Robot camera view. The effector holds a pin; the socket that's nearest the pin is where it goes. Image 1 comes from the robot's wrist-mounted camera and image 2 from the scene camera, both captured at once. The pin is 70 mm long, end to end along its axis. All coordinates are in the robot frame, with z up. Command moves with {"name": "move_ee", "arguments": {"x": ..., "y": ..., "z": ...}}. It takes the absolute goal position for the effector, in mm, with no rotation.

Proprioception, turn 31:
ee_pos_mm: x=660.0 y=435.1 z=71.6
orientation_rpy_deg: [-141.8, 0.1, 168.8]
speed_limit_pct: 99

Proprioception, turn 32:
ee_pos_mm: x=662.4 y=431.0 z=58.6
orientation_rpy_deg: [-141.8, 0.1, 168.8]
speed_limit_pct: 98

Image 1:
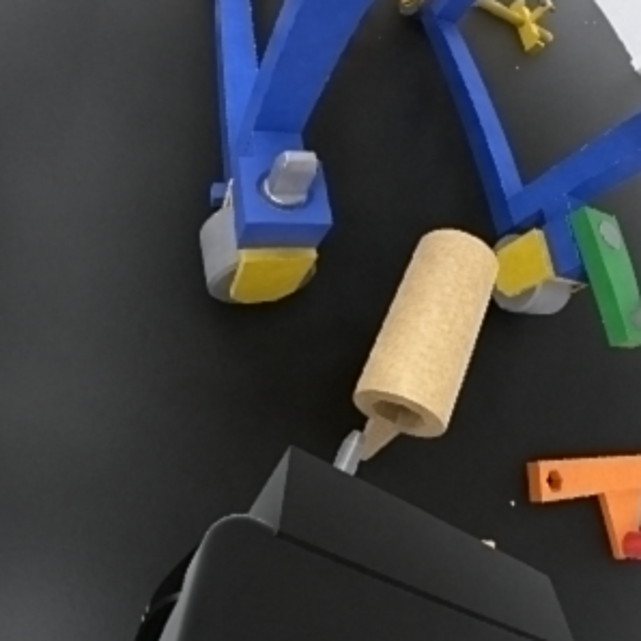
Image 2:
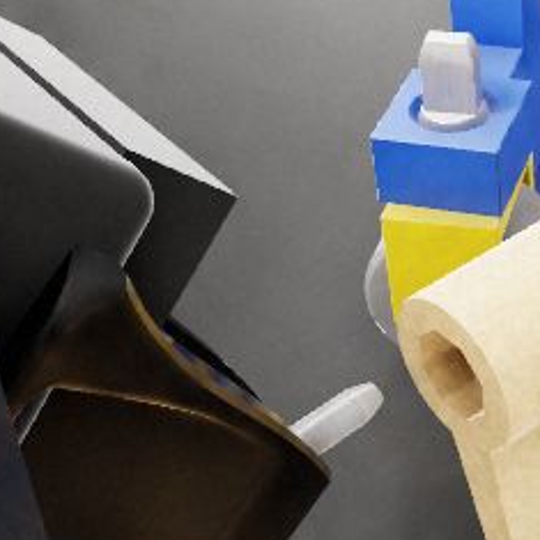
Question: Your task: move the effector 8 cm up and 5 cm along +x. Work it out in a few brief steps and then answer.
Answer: Now at x=662.4 y=431.0 z=58.6
Move by x=50.0 y=0.0 z=80.0
x: 662.4 + 50.0 = 712.4
y: 431.0 + 0.0 = 431.0
z: 58.6 + 80.0 = 138.6
Answer: {"name": "move_ee", "arguments": {"x": 712.4, "y": 431.0, "z": 138.6}}
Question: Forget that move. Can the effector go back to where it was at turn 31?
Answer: {"name": "move_ee", "arguments": {"x": 660.0, "y": 435.1, "z": 71.6}}
